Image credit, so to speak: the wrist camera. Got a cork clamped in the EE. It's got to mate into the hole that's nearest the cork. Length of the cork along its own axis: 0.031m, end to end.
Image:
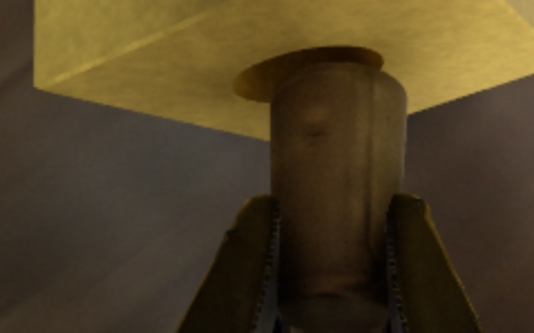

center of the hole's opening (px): (308, 76)
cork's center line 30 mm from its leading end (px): (334, 309)
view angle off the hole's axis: 71°
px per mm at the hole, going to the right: 6.5
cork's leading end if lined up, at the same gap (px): (313, 104)
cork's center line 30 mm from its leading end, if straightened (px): (380, 315)
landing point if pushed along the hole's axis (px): (333, 72)

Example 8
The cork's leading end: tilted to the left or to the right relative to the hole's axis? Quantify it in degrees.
right, 11°

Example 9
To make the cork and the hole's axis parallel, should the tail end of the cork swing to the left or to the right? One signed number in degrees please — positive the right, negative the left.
11

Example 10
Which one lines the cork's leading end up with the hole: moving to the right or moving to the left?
left

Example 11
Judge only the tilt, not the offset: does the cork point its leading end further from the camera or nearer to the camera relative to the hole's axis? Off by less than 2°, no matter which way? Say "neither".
further
